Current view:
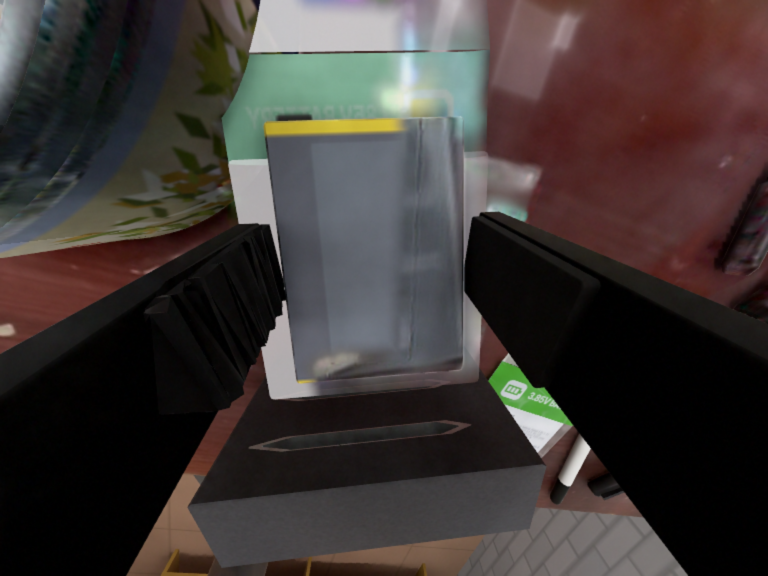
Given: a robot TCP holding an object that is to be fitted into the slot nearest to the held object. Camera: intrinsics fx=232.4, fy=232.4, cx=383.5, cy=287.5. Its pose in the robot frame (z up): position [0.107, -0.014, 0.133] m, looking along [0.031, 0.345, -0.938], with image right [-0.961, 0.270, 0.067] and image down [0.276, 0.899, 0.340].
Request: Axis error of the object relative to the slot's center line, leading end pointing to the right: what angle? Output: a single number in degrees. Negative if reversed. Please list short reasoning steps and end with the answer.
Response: Leading end at [378, 392]
50 mm back along its center line: [367, 265]
If it were straight, that would be at [367, 269]
The difference has a component of 2.0 px to the right
At about 2.94 px/mm, that's 2.0 / 2.94 = 0.7 mm
Its back end leans asin(0.7 / 50) = 1° that way, so its leading end points to the left
So: -1

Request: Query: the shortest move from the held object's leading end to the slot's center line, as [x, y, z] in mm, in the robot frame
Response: [8.1, -1.8, -0.3]

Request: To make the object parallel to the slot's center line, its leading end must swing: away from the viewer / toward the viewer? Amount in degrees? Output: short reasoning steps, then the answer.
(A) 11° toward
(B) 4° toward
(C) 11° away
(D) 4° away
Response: If it were straight, the object would be seen about 46° from end-on
It's seen about 57° from end-on
Its back end leans 57 - 46 = 11° away from the viewer, so its leading end points toward the viewer
So: C

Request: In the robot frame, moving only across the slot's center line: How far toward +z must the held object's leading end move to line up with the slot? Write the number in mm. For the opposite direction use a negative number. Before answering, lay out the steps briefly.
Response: Move to the right ≈ -8.3 mm, along [-0.97, 0.21, -0.08]
Move away from the viewer ≈ 0.9 mm, along [0.08, -0.02, -1.00]
z: -8.3 × -0.08 + 0.9 × -1.0 = -0.2 mm
So: -0.2

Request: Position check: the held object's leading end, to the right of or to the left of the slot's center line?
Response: Right

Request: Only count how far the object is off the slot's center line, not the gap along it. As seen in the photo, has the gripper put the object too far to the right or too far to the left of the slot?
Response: It has put it too far to the right.

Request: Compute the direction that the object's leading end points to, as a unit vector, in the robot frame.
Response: [0.21, 0.96, 0.19]
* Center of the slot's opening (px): [362, 435]
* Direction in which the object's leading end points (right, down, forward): [0.07, 0.98, 0.16]
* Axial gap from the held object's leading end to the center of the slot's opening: 23.0 mm
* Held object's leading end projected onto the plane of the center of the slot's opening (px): [381, 434]
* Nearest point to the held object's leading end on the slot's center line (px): [357, 393]
